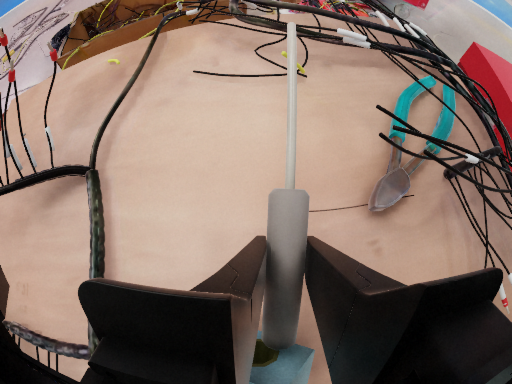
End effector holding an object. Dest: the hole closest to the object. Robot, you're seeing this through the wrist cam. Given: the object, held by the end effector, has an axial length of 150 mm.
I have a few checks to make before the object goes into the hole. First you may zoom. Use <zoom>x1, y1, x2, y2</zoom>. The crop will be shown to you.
<zoom>190, 214, 360, 384</zoom>
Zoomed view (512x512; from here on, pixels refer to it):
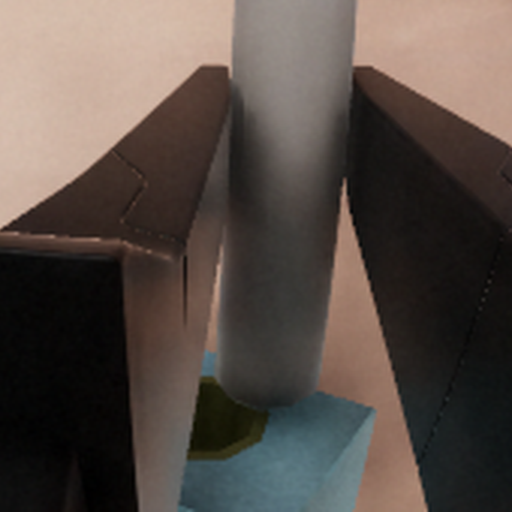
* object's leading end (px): (266, 387)
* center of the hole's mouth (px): (196, 414)
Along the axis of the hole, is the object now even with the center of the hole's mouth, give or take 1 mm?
yes
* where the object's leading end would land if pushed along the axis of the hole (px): (266, 389)
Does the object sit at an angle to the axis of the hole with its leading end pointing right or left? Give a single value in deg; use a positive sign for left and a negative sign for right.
-1
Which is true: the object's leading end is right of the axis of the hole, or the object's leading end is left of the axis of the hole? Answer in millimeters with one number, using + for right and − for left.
10.3
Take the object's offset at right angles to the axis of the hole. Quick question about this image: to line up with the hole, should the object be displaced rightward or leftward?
It should be displaced leftward.
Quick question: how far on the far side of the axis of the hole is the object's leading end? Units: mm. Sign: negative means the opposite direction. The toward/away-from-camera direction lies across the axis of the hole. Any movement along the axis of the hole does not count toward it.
8.2
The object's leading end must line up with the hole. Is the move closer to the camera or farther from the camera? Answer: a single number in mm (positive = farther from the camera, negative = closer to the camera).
-8.2
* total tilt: 1°
